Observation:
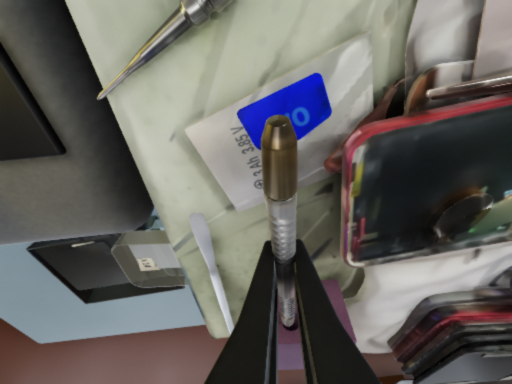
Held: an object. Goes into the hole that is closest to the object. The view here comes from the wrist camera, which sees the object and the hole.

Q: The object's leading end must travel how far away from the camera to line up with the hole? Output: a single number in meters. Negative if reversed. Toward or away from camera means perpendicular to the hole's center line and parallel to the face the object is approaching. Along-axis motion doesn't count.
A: 0.002
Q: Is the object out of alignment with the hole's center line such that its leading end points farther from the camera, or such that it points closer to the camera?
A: farther
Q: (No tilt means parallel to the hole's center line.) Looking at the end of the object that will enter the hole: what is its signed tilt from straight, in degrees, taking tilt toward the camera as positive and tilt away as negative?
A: -11°
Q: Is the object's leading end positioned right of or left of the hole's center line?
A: left
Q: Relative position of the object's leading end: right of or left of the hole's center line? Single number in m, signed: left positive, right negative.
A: 0.002
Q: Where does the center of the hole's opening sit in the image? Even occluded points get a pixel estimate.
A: [290, 320]
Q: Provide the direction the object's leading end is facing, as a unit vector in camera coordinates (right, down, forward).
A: [0.12, 0.67, 0.73]
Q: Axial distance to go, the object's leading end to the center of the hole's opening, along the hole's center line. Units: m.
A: 0.003 m
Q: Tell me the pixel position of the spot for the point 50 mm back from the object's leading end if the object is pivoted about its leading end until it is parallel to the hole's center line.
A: [283, 273]
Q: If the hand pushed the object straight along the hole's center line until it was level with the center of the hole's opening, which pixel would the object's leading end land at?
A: [288, 323]
